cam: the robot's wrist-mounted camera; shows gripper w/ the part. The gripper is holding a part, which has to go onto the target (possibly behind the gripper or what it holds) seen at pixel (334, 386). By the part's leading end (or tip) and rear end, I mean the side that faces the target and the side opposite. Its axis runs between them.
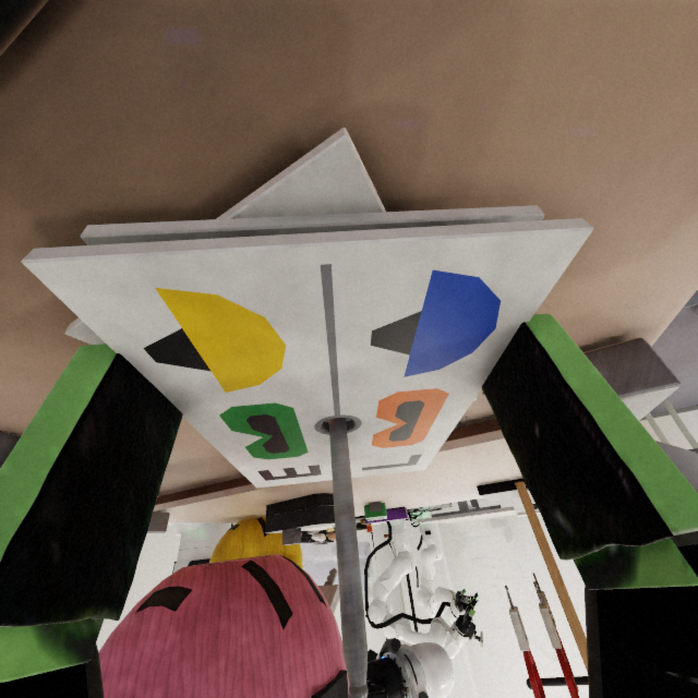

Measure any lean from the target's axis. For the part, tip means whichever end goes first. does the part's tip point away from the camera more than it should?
yes
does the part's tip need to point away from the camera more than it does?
no
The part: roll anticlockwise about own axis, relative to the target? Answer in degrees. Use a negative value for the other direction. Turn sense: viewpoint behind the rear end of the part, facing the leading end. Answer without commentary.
0
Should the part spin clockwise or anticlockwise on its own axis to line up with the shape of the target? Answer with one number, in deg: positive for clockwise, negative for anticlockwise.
0
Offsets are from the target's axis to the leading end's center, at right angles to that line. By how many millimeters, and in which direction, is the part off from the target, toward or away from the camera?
4 mm toward the camera
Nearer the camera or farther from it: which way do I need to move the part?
Farther from it.
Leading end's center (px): (337, 414)
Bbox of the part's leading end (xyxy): [33, 216, 582, 480]
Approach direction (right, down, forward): [-0.10, -0.83, 0.56]
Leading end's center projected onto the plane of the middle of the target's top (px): (334, 381)
